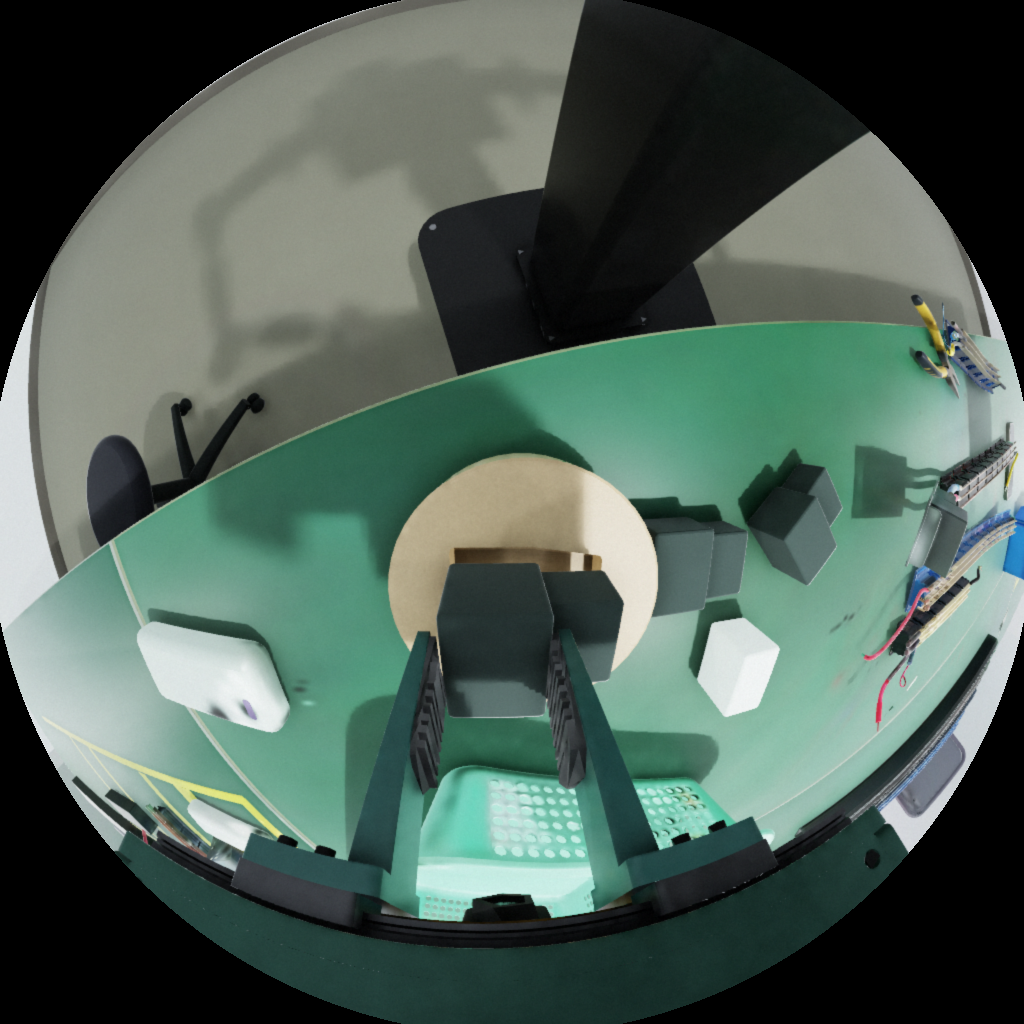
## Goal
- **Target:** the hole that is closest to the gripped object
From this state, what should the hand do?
Tilt the gripped object's back end 5 degrees towards the camera, pivoting on its leading end. Then slide it straight in.
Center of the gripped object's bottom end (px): (527, 611)
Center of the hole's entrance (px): (526, 600)
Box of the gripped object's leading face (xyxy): [449, 561, 603, 655]
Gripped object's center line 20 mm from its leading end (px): (532, 640)
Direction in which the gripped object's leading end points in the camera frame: [-0.05, -0.28, 0.96]
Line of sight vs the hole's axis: 26 degrees
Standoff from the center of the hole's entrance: 11.0 mm
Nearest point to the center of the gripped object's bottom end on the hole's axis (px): (528, 612)
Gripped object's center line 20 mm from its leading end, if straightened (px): (531, 637)
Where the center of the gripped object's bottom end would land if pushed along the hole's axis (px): (525, 600)
